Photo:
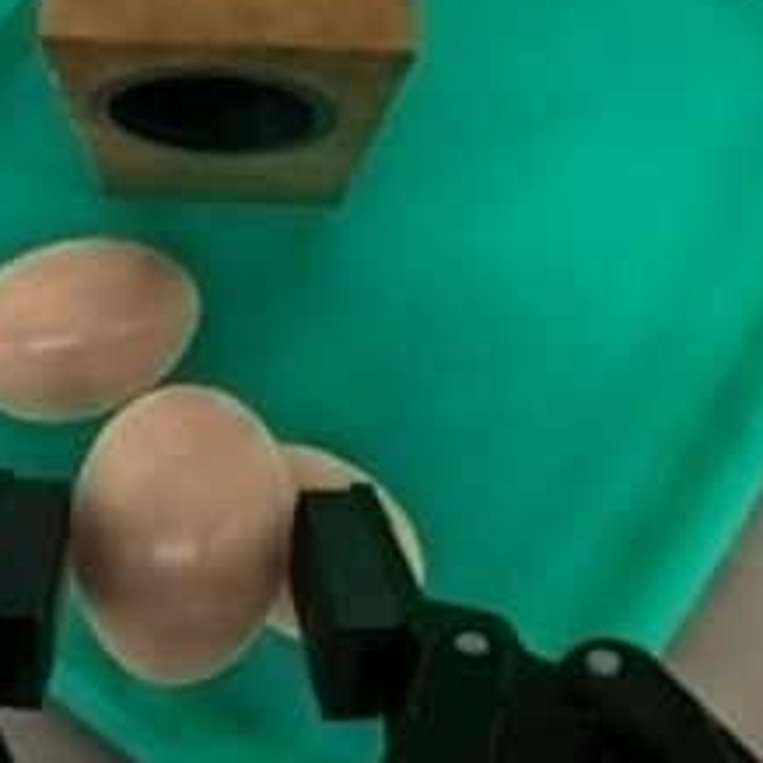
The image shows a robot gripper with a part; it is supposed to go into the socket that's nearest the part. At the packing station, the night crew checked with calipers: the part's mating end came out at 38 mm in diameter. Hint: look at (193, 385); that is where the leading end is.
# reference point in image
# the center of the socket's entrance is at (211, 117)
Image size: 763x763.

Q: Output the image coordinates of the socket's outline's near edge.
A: (214, 75)
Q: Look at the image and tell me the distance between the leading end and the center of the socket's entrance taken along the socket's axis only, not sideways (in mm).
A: 53 mm
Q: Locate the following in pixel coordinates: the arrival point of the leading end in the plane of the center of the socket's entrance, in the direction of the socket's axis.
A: (207, 122)
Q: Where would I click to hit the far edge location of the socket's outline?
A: (209, 150)
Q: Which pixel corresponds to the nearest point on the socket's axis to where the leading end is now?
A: (197, 385)
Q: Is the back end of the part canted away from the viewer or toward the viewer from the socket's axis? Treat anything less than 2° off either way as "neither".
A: Away
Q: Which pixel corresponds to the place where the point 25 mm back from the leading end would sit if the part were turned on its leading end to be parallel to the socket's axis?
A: (185, 515)
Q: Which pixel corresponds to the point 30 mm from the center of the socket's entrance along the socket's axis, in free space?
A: (204, 263)
